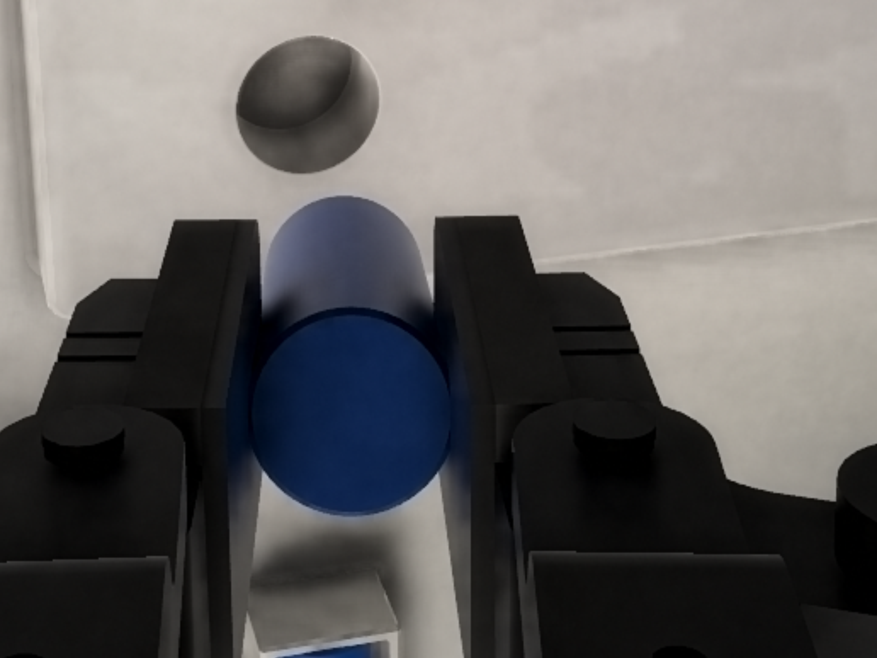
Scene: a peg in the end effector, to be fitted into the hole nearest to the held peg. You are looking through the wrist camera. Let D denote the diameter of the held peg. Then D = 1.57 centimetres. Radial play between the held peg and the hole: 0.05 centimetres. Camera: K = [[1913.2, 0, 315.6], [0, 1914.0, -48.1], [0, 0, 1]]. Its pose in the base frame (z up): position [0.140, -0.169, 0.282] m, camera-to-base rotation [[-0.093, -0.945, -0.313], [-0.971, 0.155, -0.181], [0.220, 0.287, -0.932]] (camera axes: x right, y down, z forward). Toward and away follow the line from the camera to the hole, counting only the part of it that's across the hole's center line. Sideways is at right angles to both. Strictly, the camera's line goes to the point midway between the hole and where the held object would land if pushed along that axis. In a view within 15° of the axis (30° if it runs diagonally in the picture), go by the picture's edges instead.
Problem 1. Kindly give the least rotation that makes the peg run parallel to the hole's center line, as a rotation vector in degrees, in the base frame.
[11, -16, 0]
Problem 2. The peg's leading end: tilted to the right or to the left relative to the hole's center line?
Right
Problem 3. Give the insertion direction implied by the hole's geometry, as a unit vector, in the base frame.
[0.00, 0.00, -1.00]
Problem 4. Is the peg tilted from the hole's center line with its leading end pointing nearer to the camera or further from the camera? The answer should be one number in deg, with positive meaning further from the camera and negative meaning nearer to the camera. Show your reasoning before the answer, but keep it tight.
If it were straight, the peg would be seen about 30° from end-on
It's seen about 12° from end-on
Its tail end leans 30 - 12 = 18° nearer to the camera, so its leading end points further from the camera
So: 18
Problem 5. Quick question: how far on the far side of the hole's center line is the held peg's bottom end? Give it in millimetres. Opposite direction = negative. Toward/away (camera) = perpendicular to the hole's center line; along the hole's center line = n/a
2.2
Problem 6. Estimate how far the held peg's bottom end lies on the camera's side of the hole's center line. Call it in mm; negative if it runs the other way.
-2.2
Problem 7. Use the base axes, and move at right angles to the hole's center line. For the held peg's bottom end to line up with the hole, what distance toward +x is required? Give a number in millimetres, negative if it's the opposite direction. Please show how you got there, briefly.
Move to the right ≈ 5.5 mm, along [0.36, -0.93, 0.00]
Move further from the camera ≈ -2.2 mm, along [-0.93, -0.36, 0.00]
x: 5.5 × 0.36 + -2.2 × -0.93 = 4.0 mm
So: 4.0
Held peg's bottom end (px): (343,273)
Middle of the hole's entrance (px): (308,105)
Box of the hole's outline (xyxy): [237, 36, 378, 172]
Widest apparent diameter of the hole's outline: 145 px
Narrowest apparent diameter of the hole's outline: 131 px
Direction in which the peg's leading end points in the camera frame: [0.00, -0.04, 1.00]
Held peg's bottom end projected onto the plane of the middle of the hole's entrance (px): (275,144)
